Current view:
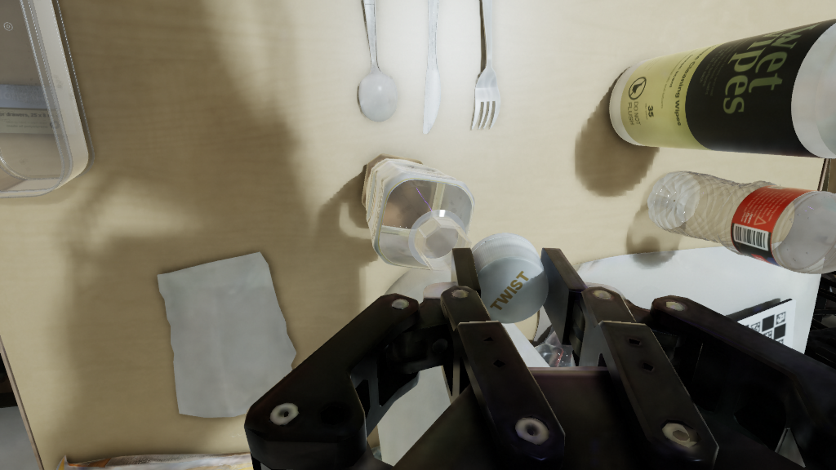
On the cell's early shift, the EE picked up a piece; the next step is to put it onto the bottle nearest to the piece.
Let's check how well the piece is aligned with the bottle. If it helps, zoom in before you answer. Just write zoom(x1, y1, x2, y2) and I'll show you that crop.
zoom(390, 150, 590, 350)
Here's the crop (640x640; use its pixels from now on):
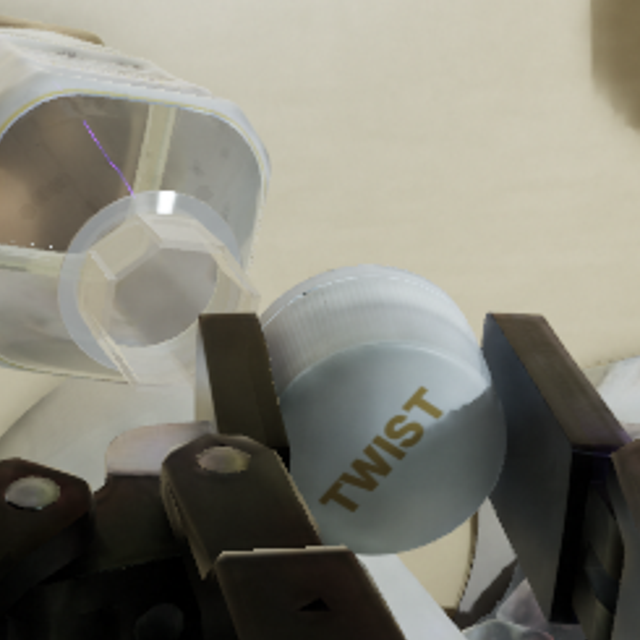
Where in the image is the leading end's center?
(354, 373)
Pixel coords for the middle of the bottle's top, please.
(180, 319)
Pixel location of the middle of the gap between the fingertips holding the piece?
(360, 382)
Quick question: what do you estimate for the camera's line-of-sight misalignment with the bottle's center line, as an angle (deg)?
22 degrees
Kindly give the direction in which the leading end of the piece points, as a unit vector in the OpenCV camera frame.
[0.02, -0.36, 0.93]
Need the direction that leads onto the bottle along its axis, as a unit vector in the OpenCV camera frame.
[-0.17, -0.26, 0.95]
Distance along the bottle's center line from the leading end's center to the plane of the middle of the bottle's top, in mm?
33.5 mm
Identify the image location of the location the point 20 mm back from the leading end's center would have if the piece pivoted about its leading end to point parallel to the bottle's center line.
(416, 429)
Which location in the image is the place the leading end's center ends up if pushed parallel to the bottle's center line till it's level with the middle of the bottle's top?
(276, 303)
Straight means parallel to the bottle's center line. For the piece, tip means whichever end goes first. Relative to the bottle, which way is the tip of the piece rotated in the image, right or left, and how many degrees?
Right, 11 degrees
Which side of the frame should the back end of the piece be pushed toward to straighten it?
Right
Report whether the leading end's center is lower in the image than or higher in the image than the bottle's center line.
higher
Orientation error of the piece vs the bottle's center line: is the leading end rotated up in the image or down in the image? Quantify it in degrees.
up, 6 degrees
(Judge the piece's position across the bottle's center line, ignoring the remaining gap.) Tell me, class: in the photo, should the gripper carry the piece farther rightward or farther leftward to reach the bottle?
It should carry it farther leftward.
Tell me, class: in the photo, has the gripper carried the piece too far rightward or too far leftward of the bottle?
It has carried it too far rightward.
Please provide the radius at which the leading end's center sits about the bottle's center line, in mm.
15.7 mm
